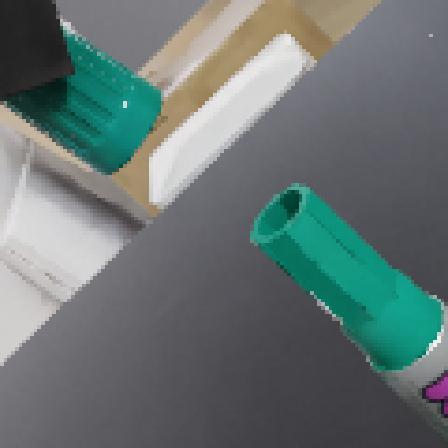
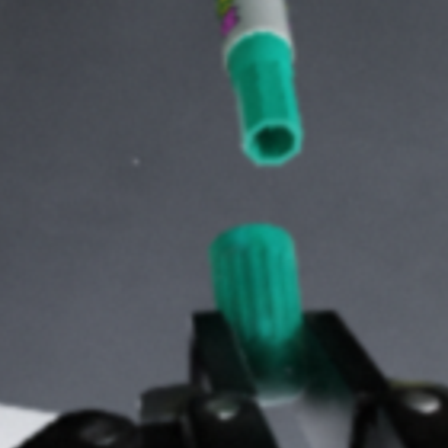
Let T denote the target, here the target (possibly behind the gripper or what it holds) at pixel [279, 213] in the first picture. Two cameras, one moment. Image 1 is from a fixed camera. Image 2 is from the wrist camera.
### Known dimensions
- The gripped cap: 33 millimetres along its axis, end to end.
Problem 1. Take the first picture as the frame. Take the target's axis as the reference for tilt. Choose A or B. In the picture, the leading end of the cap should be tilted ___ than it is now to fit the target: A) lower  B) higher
A
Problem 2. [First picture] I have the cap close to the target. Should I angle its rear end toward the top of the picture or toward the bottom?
Top
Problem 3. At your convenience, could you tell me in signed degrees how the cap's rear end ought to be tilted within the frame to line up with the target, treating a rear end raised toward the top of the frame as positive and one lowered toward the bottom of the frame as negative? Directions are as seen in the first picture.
+8°
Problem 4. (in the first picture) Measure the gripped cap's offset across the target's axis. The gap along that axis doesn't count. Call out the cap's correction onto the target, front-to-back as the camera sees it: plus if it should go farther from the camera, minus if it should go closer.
-6 mm
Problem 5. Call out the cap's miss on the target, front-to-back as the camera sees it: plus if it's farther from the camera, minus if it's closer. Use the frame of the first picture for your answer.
+6 mm
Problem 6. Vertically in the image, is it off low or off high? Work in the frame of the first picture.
Low
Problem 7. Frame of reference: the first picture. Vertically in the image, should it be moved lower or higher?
Higher
